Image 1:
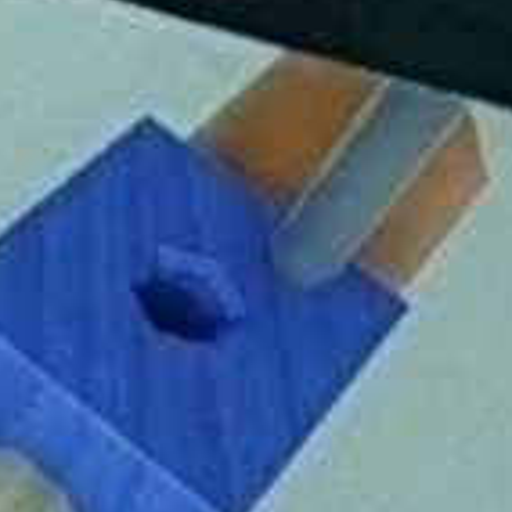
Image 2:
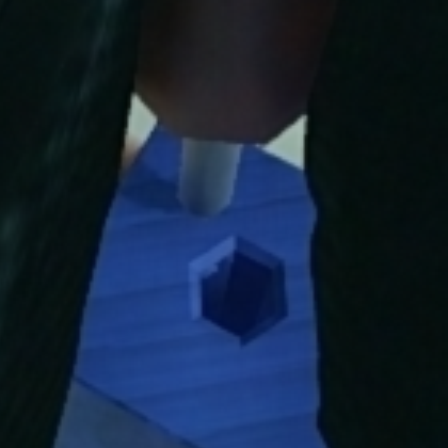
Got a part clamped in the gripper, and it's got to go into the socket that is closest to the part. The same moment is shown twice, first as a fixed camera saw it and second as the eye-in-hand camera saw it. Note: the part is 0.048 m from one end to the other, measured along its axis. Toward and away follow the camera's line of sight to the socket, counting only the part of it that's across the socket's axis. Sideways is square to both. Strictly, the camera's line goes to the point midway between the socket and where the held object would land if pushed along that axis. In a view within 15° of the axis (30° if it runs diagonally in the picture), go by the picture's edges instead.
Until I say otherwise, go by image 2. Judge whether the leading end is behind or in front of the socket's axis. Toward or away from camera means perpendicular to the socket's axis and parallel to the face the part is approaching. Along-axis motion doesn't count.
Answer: Behind
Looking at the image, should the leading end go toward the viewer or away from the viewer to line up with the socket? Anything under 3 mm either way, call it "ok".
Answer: Toward
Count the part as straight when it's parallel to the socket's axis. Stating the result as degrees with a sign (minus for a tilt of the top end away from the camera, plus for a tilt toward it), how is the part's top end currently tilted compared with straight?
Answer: -1.5°
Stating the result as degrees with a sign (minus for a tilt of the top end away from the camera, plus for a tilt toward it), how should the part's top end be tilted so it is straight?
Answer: +1.5°
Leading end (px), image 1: (285, 281)
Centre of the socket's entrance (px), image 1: (186, 296)
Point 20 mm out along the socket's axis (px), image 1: (330, 58)
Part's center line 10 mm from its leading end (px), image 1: (363, 176)
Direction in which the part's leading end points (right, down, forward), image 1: [-0.26, 0.61, 0.75]
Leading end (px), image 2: (202, 205)
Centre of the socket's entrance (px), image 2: (238, 289)
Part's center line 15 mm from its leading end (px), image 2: (216, 117)
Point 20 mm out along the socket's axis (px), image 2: (264, 186)
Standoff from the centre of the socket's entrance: 1 mm
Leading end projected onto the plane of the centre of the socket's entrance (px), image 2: (201, 210)
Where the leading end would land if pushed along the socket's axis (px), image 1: (278, 291)
